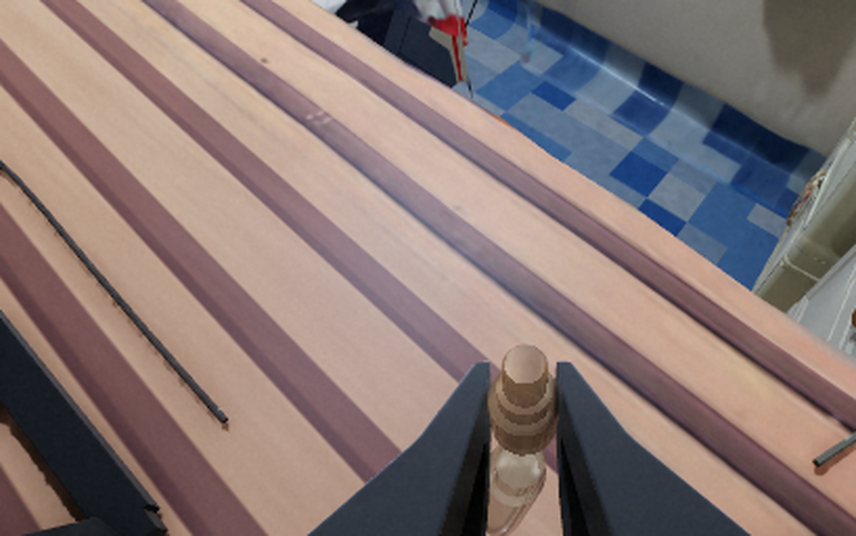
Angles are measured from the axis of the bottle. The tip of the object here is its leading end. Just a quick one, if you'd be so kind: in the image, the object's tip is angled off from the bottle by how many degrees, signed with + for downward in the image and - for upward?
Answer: +1.5°

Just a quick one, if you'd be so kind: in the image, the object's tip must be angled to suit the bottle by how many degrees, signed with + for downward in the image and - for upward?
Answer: -1.5°

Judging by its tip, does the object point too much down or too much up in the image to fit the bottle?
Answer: down

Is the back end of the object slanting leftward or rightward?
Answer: It slants leftward.

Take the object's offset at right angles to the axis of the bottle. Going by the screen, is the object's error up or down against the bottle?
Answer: The error is up on the screen.
